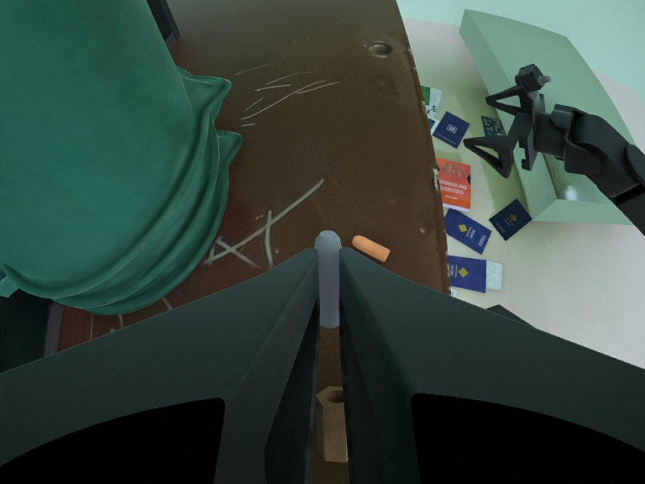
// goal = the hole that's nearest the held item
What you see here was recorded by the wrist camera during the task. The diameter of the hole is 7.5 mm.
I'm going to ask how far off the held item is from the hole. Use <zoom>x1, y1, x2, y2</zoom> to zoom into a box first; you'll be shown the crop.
<zoom>180, 190, 420, 430</zoom>
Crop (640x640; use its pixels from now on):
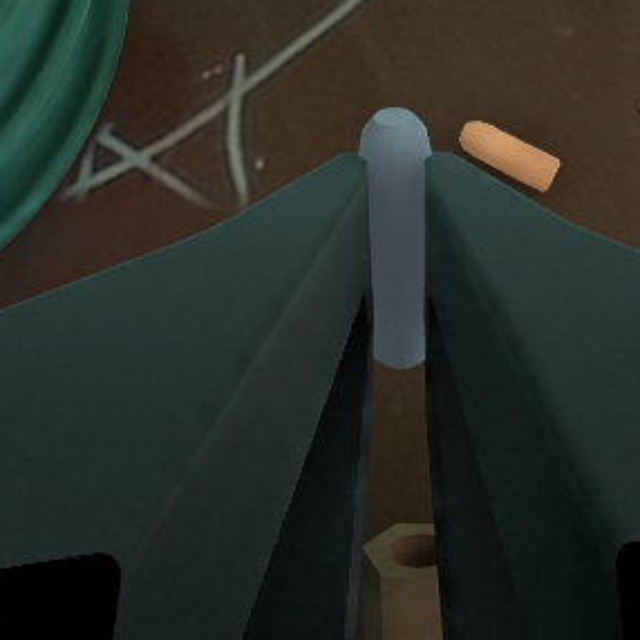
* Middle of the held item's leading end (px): (400, 350)
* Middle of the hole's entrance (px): (419, 550)
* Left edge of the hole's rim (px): (387, 550)
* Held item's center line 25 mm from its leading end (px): (394, 146)
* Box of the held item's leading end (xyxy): [369, 330, 432, 372]
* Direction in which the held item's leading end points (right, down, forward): [0.04, 0.88, 0.47]
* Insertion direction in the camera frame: [0.03, 1.00, 0.08]
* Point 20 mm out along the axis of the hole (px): (416, 400)
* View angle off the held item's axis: 47.2°
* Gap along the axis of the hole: 26.1 mm
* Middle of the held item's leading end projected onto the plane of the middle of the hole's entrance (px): (405, 551)
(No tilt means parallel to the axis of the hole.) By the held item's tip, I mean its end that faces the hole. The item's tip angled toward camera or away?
away
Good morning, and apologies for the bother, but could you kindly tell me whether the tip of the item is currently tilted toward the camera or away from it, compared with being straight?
Away
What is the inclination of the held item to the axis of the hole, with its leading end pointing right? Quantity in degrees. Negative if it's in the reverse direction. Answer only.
-0.1
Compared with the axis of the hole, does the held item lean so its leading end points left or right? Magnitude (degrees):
Left, 0.1°
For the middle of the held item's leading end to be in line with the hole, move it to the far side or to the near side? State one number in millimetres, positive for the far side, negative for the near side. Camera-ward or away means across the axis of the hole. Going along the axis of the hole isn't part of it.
0.3
